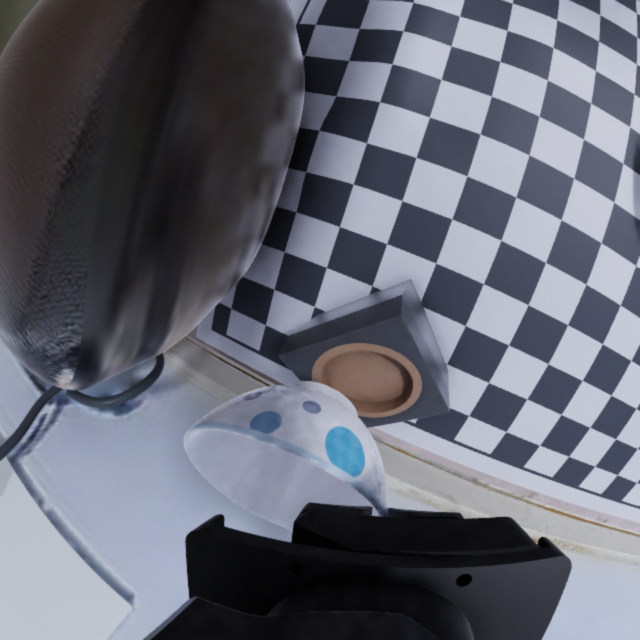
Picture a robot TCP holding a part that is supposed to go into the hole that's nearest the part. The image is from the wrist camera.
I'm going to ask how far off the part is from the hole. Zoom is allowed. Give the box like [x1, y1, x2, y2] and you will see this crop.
[130, 250, 440, 560]
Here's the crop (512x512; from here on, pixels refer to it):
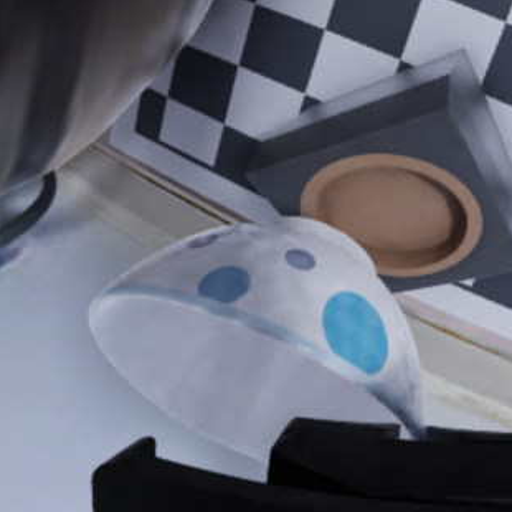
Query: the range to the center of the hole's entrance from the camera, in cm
23.2 cm
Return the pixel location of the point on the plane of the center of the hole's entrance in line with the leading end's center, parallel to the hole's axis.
x=330, y=203
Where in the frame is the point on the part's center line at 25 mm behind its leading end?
x=288, y=313
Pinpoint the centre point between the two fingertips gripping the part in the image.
x=410, y=443
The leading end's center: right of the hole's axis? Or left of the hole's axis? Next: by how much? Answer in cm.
2.68 cm left
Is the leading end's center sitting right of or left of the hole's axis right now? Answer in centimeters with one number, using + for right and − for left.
-2.68
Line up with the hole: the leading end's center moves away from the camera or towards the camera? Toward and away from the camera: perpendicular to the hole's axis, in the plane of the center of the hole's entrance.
away
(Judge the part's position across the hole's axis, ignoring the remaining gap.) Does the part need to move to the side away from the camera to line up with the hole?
Yes
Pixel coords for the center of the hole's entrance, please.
x=389, y=222
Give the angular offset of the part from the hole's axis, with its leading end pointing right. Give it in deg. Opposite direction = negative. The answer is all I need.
+7
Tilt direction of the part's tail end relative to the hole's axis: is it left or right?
left
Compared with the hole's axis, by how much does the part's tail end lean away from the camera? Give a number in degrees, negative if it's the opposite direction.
-2
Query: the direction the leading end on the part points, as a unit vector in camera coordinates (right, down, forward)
[0.34, -0.55, 0.76]
